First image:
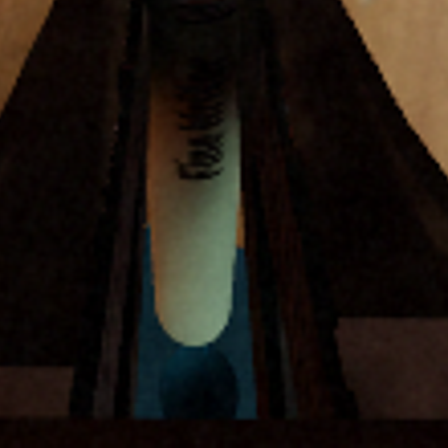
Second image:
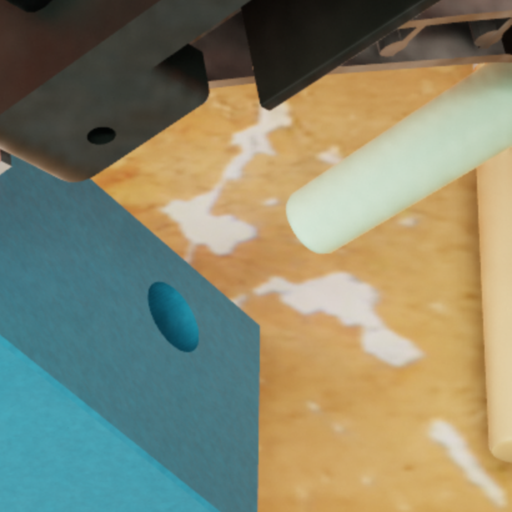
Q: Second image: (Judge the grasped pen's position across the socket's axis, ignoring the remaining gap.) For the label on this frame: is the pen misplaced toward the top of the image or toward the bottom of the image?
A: Top
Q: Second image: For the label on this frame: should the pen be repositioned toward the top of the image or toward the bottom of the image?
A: Bottom
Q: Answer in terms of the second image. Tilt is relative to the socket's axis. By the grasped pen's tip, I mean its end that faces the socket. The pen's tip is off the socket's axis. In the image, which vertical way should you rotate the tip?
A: Up
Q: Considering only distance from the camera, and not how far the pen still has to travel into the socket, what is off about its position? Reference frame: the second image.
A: It is too close to the camera
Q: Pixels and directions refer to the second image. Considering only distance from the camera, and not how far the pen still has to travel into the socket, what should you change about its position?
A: Move it farther from the camera
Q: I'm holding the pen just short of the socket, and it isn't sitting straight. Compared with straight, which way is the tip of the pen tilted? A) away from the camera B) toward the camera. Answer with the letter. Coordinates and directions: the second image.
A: A
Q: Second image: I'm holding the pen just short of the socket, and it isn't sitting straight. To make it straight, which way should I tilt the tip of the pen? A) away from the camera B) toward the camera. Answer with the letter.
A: B
